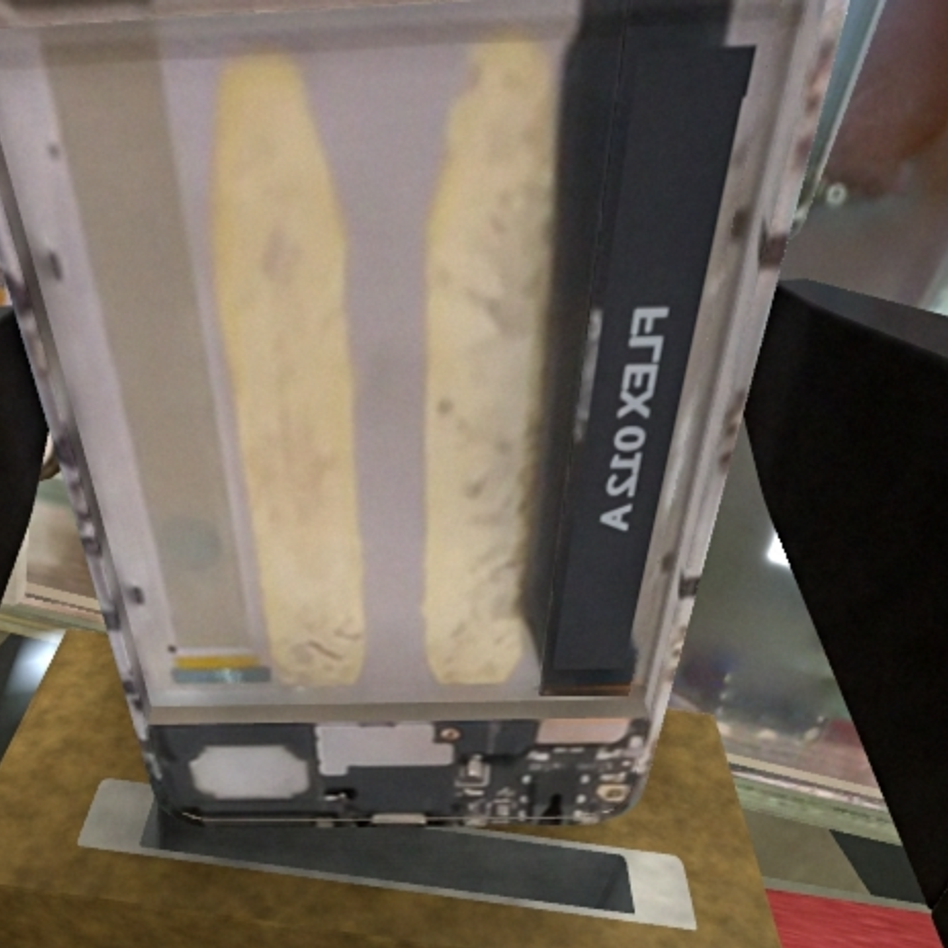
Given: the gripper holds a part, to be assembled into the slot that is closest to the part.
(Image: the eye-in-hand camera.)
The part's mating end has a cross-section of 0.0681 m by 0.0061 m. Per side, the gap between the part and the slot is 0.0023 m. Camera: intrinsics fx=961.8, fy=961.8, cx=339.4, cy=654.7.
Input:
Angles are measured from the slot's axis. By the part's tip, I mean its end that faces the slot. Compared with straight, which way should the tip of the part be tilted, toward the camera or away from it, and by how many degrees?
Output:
Toward the camera, 4°
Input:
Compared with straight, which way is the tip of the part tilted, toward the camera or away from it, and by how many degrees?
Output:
Away from the camera, 4°
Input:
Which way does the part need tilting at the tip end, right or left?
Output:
Left
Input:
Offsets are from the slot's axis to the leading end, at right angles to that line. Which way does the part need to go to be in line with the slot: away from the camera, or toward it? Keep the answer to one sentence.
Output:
It needs to go toward the camera.
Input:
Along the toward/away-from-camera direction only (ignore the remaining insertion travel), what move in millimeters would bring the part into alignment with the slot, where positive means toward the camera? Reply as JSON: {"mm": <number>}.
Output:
{"mm": 1.9}
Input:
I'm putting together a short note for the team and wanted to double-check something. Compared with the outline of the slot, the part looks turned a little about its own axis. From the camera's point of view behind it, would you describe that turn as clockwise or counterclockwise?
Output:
Counterclockwise
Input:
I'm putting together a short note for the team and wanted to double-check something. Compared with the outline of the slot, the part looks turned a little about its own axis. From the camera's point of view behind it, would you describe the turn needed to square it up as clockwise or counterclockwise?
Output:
Clockwise
